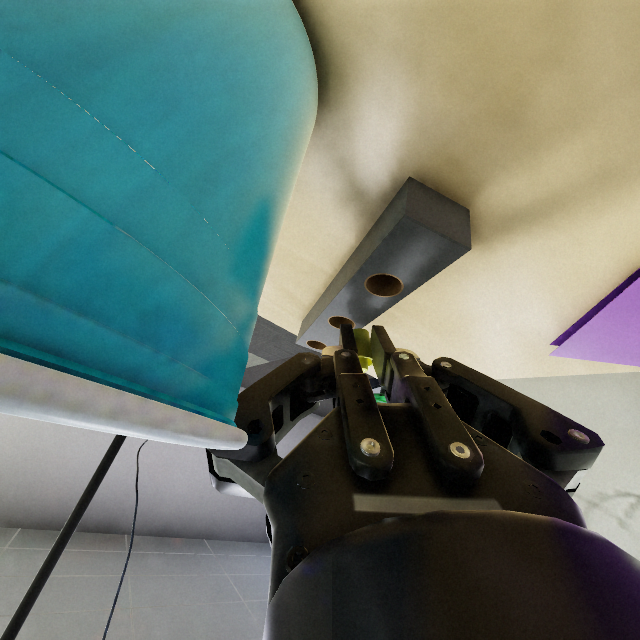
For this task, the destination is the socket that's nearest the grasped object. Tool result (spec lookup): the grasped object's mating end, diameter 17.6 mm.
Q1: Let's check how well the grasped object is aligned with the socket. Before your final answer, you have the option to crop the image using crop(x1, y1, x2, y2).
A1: crop(300, 270, 420, 390)
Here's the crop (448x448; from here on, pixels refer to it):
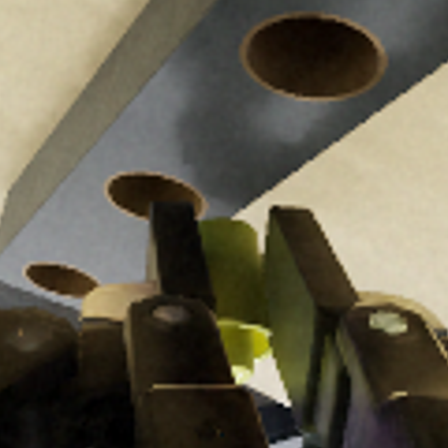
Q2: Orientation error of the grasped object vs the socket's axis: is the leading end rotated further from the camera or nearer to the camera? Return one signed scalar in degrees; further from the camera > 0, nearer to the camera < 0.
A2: 6.8
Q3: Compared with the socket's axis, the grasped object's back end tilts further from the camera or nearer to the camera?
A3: nearer
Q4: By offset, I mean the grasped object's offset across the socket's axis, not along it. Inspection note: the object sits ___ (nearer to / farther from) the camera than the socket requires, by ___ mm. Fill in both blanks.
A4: Nearer to, 6.3 mm
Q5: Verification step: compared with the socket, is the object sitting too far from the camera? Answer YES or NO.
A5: NO
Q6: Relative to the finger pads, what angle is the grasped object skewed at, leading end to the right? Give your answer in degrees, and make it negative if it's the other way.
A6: 0.2
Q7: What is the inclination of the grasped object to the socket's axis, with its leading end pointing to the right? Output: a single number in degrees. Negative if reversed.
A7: -12.1
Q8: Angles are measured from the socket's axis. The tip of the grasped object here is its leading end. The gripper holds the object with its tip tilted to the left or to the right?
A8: The tip is tilted to the left.
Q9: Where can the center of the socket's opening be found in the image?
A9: [154, 198]
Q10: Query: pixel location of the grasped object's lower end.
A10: [218, 238]
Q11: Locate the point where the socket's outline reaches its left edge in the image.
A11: [107, 189]
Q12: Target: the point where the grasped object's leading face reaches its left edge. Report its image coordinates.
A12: [179, 237]
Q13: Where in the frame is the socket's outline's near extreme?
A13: [158, 175]
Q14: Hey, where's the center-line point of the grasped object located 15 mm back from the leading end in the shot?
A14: [223, 309]
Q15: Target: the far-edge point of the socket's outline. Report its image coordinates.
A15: [151, 220]
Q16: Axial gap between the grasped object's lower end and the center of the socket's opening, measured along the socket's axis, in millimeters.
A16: 8.9 mm
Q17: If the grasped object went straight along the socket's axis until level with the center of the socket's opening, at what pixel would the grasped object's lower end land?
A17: [226, 198]
